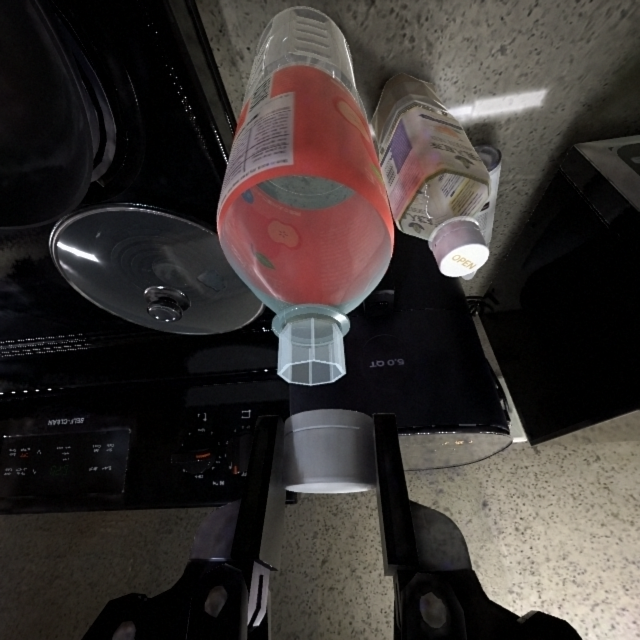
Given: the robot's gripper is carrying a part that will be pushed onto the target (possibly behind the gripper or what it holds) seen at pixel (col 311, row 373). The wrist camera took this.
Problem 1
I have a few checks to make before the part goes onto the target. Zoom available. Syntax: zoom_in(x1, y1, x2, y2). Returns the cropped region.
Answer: zoom_in(230, 350, 450, 570)
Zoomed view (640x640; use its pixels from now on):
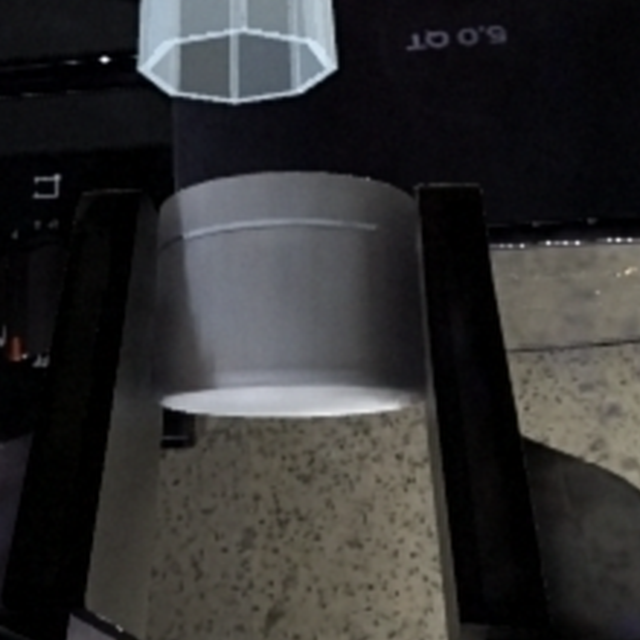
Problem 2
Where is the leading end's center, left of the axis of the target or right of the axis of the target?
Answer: Right
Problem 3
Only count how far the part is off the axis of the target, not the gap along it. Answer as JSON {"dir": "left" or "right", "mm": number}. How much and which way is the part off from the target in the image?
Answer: {"dir": "right", "mm": 5.7}
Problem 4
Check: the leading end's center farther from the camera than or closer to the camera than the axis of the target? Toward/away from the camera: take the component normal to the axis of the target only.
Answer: Farther
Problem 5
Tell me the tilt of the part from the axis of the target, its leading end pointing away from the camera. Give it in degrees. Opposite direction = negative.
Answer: 3.8
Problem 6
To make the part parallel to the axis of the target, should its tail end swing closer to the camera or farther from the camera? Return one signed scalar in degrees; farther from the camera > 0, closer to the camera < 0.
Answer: 3.8
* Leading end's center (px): (288, 212)
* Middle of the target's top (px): (238, 69)
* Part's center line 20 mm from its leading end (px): (294, 401)
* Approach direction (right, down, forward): [-0.03, -0.84, 0.53]
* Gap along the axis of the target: 17.6 mm
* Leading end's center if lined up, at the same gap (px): (240, 208)
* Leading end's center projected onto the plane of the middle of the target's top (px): (281, 74)
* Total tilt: 4.0 deg
